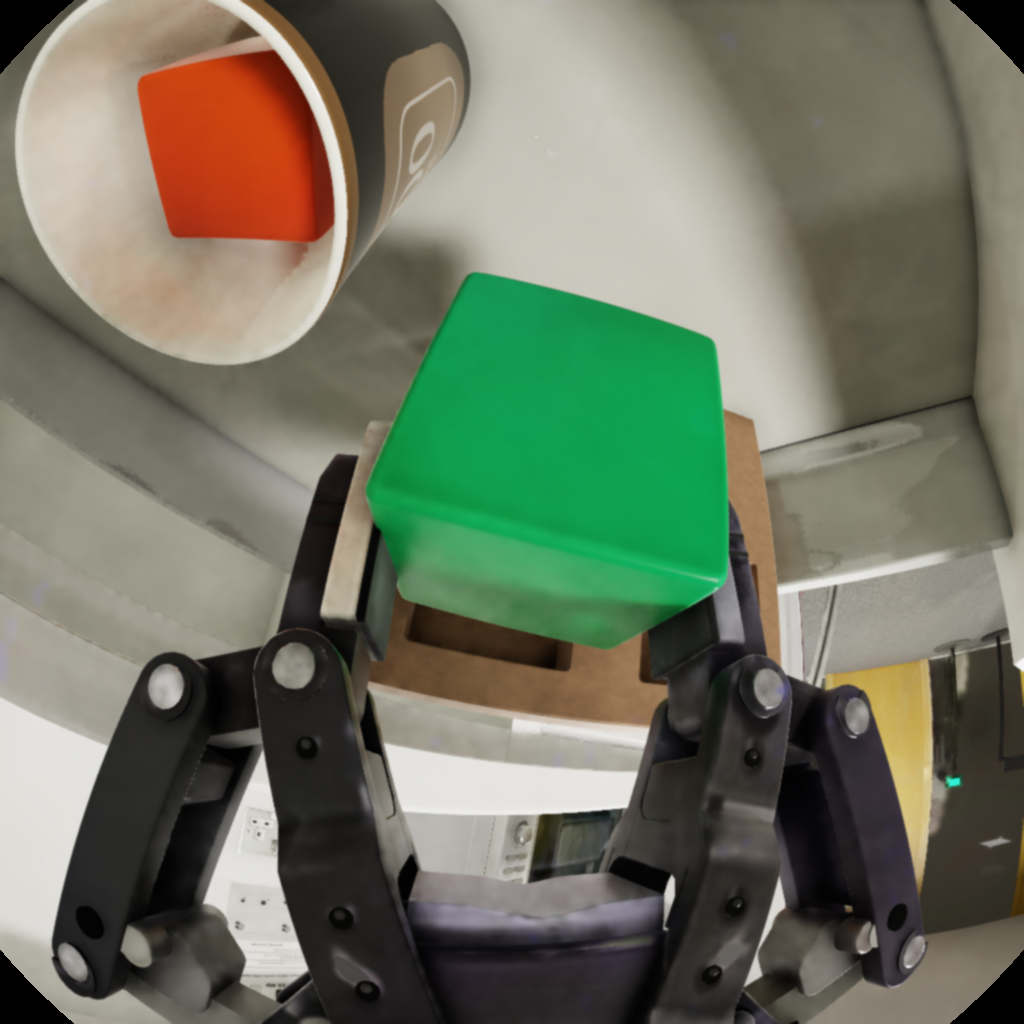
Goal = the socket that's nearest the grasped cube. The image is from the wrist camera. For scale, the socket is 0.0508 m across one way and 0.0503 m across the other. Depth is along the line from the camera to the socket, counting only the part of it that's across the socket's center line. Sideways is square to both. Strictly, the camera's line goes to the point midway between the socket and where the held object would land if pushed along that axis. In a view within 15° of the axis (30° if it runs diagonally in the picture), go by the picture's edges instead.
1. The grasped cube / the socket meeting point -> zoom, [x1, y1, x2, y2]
[300, 280, 820, 800]
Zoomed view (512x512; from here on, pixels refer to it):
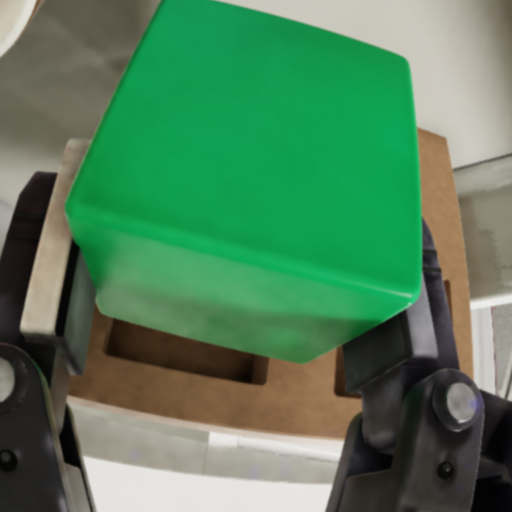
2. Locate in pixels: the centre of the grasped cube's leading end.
(225,245)
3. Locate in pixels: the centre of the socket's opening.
(198,293)
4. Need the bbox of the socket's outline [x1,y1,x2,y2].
[100, 206, 281, 386]
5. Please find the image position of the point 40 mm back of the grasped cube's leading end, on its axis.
(261,147)
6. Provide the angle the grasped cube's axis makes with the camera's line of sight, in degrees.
26°
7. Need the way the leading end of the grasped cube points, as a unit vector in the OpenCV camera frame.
[-0.12, 0.44, 0.89]
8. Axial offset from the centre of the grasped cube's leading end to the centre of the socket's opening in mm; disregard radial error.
36 mm
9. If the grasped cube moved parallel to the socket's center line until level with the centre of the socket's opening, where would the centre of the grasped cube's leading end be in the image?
(200,294)
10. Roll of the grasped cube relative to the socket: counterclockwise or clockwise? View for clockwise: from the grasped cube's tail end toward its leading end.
Clockwise
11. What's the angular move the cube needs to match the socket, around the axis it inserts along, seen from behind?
3 degrees counterclockwise
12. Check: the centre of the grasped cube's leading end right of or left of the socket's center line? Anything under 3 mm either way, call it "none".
none
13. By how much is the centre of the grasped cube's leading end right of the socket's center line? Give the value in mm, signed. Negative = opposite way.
+1
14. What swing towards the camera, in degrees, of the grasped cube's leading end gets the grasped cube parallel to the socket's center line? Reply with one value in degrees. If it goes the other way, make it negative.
+3
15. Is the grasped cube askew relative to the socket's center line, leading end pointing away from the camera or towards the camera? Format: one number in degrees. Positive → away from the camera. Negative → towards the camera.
+3
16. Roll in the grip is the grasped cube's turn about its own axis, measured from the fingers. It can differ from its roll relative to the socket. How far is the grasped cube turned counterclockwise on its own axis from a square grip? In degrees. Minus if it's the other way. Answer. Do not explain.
-10
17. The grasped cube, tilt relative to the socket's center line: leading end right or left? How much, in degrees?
Right, 3°
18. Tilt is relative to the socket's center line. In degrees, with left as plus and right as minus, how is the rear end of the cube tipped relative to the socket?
+3°
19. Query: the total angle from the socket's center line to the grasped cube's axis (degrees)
4°
